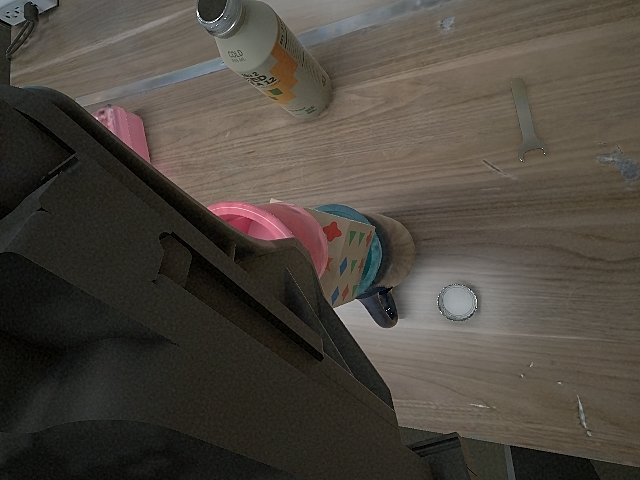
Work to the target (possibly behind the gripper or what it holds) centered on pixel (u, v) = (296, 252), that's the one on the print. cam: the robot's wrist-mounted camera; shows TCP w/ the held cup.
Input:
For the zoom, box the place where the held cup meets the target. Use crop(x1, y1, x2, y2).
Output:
crop(200, 140, 420, 360)
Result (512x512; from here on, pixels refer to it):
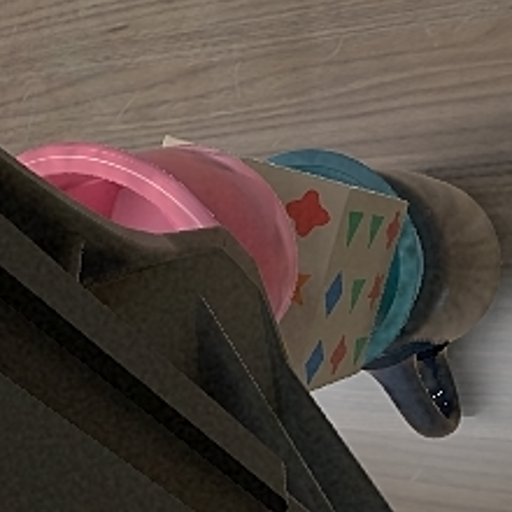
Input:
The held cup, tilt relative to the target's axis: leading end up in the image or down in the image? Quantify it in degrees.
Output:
up, 19°
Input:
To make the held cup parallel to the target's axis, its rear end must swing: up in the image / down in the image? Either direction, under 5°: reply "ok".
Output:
up
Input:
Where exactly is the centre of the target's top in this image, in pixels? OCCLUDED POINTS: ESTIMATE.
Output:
[224, 262]
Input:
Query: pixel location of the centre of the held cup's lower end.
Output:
[200, 248]
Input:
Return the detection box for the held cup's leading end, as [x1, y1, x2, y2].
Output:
[110, 143, 300, 346]
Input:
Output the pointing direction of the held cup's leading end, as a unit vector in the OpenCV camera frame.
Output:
[0.38, -0.29, 0.88]
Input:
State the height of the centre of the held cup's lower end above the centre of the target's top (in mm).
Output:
15.0 mm
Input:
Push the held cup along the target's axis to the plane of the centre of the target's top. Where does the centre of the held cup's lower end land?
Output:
[227, 249]
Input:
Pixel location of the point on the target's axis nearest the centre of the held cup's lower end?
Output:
[197, 262]
